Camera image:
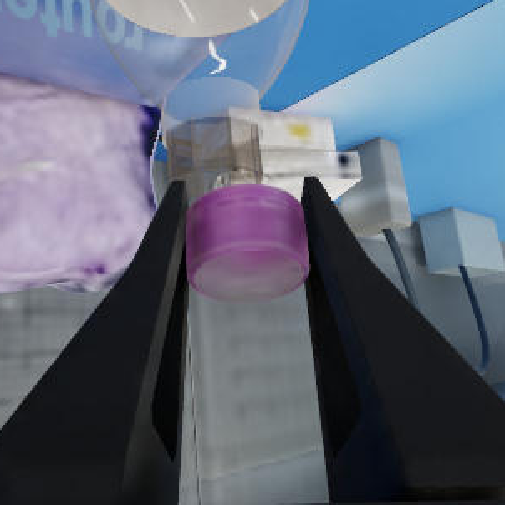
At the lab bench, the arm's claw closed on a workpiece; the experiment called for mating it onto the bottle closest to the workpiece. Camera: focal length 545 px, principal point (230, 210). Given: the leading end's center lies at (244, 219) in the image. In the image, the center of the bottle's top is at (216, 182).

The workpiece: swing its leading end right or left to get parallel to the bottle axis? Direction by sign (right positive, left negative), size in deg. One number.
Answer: -2
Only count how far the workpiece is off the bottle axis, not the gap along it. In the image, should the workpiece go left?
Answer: Yes
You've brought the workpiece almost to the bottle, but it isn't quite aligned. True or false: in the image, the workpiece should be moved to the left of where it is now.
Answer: True
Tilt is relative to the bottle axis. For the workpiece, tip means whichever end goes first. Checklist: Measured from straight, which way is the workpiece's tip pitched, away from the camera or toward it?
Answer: The tip is pitched 19° away from the camera.
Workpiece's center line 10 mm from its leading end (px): (246, 253)
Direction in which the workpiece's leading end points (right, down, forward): [-0.05, -0.82, 0.58]
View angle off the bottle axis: 71°
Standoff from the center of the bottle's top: 9.4 mm
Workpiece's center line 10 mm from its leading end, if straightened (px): (248, 257)
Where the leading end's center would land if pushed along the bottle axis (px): (240, 184)
